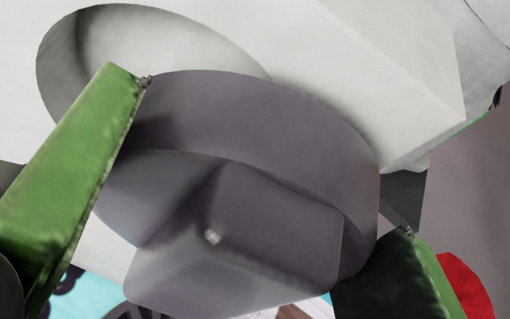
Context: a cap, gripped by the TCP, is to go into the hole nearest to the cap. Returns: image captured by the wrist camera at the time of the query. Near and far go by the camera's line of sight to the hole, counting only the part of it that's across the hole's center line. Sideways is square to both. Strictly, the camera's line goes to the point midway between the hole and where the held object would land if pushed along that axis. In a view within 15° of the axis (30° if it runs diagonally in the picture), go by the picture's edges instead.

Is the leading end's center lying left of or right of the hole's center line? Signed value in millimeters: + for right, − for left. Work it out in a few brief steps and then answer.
Leading end at (239, 170), hole at (166, 128)
Gap along the axis ≈ 5.5 mm
Pushed straight in, it lands at (245, 152)
Its miss has a component of 81.9 px right
Scale that way ≈ 4.23 px/mm
Offset = 81.9 / 4.23 = 19.4 mm
Answer: +19.4
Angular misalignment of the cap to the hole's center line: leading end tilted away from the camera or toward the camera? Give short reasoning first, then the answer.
Leading end at (239, 170)
30 mm back along its center line: (202, 300)
If it were straight, that would be at (200, 294)
The difference has a component of 6.3 px away from the camera
At about 2.03 px/mm, that's 6.3 / 2.03 = 3.1 mm
Its rear end leans asin(3.1 / 30) = 6° that way, so its leading end points toward the camera
Answer: toward
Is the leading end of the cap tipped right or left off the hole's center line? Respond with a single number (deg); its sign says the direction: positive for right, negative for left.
-2
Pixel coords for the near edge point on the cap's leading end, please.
(292, 86)
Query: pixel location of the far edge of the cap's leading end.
(209, 218)
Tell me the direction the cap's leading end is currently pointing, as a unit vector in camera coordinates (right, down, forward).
[0.22, -0.81, 0.55]
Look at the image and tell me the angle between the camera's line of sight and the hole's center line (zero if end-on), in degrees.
51 degrees
